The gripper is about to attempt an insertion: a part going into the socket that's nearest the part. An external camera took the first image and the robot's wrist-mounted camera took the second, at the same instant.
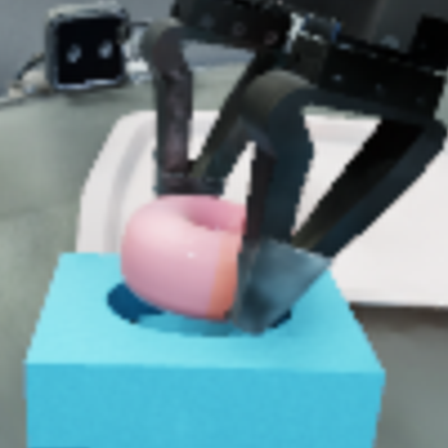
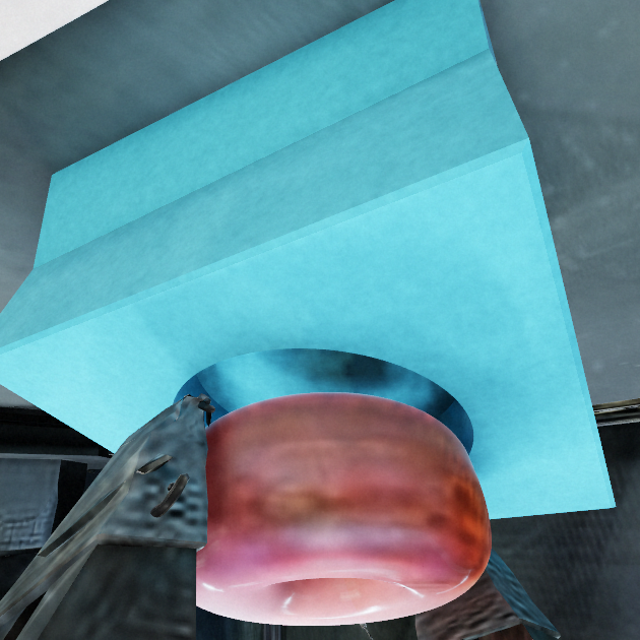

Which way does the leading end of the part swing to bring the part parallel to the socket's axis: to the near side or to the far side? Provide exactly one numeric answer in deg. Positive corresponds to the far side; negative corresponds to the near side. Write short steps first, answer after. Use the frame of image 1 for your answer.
If it were straight, the part would be seen about 71° from end-on
It's seen about 68° from end-on
Its tail end leans 71 - 68 = 3° to the near side, so its leading end points to the far side
Answer: -3
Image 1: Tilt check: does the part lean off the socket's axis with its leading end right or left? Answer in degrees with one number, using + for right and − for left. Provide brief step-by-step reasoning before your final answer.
Leading end at (203, 293)
20 mm back along its center line: (215, 236)
If it were straight, that would be at (209, 234)
The difference has a component of 6.2 px right
At about 3.11 px/mm, that's 6.2 / 3.11 = 2.0 mm
Its tail end leans asin(2.0 / 20) = 6° that way, so its leading end points left
Answer: -6
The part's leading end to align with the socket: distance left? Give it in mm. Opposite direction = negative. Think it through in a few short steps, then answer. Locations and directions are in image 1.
Leading end at (203, 293), socket at (199, 301)
Gap along the axis ≈ 3.0 mm
Pushed straight in, it lands at (202, 301)
Its miss has a component of 2.3 px right
Scale that way ≈ 3.02 px/mm
Offset = 2.3 / 3.02 = 0.8 mm
Answer: +0.8
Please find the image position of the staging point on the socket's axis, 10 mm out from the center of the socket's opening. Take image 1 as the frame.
(202, 272)
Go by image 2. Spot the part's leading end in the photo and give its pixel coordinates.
(322, 455)
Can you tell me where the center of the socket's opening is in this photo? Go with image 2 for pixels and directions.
(319, 441)
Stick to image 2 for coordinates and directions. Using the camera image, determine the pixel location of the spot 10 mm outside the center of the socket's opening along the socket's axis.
(315, 487)
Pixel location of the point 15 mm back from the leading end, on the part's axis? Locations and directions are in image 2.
(324, 530)
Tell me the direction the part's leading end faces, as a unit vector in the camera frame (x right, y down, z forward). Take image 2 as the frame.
[-0.02, -0.74, 0.68]
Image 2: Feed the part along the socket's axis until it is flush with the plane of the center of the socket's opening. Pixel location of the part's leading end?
(323, 442)
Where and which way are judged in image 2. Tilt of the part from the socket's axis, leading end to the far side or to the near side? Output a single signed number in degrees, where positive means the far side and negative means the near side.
0
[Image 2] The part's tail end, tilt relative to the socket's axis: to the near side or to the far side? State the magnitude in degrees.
0 degrees
